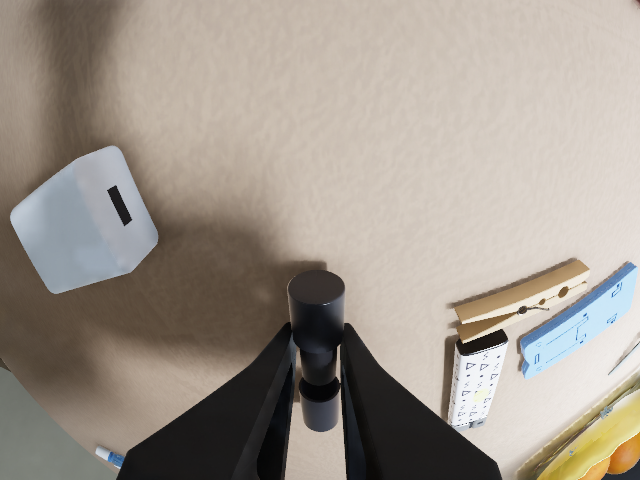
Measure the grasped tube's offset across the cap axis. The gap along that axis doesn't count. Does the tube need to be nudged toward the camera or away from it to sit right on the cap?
Away from it
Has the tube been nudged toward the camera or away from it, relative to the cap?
Toward it
